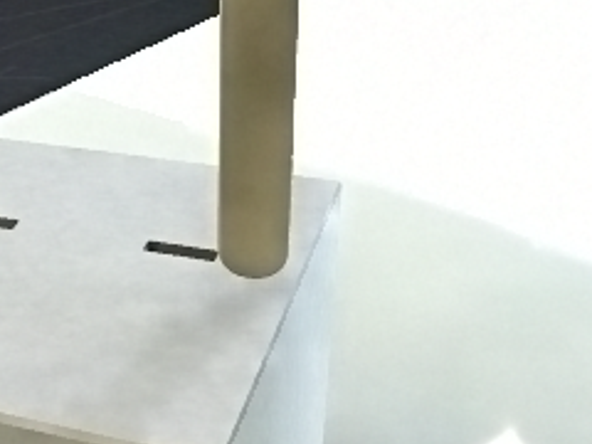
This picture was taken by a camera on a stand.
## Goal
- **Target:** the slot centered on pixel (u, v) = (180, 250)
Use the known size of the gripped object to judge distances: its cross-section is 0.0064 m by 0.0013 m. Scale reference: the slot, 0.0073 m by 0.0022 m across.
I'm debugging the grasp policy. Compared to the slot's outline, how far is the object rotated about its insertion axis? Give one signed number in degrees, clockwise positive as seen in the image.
-10°
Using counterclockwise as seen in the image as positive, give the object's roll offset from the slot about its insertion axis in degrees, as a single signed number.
10
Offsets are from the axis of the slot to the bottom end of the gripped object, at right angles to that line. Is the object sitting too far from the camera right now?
No
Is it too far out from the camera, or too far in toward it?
Too far in toward the camera, 6.1 mm.
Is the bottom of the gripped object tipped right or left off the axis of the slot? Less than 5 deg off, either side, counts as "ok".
ok
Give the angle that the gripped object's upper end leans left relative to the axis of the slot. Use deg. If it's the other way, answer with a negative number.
1
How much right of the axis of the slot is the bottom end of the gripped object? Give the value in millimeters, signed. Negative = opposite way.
6.8
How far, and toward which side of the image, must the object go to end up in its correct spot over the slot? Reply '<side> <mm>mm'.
left 6.8mm
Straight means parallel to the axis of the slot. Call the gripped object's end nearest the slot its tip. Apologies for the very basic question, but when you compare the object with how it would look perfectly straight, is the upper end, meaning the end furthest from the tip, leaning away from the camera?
No
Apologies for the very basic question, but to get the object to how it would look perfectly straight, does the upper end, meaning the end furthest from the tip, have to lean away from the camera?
Yes
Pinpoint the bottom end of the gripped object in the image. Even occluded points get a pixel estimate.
(252, 275)
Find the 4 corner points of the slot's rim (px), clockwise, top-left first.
(148, 240), (220, 251), (214, 261), (141, 250)
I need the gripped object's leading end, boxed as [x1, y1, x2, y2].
[222, 270, 282, 281]
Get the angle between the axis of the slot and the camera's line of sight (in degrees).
59 deg
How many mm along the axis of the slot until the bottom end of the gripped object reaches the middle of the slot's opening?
1.2 mm
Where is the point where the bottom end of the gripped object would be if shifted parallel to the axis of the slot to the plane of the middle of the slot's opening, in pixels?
(252, 286)
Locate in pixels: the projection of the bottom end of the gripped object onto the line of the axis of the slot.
(180, 240)
